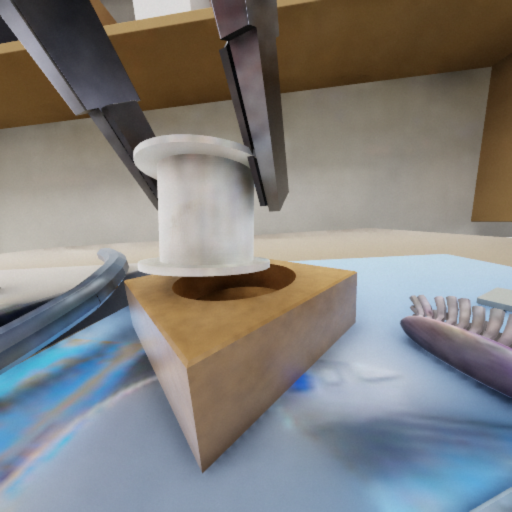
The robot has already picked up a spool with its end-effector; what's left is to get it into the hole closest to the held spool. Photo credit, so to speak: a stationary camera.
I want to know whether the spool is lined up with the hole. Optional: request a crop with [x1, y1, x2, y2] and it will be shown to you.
[30, 90, 330, 390]
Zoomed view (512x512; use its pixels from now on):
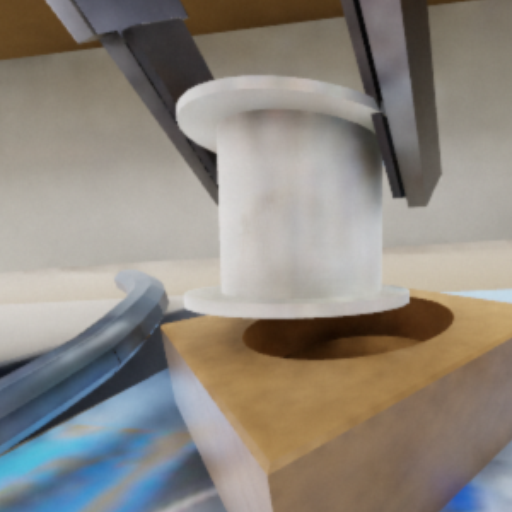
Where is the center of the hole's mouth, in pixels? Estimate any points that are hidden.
[351, 317]
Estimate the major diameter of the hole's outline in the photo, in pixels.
213 px
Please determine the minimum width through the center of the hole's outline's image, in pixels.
61 px
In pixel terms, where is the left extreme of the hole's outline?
[245, 330]
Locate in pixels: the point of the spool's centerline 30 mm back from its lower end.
[305, 171]
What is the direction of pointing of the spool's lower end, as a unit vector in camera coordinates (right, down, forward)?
[-0.01, 1.00, 0.08]
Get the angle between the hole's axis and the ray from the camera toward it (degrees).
74°
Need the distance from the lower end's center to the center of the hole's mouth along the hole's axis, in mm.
6 mm
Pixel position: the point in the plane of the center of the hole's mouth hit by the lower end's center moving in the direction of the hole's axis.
[308, 323]
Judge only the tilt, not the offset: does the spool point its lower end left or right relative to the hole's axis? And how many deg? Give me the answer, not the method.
left, 5°
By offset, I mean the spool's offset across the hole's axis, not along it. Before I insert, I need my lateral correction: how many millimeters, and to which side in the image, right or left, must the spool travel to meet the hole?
10 mm, right
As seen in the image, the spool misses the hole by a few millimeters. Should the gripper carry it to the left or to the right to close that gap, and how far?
To the right, 10 mm
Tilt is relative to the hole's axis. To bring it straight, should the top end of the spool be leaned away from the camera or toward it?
Lean it 5 degrees toward the camera.
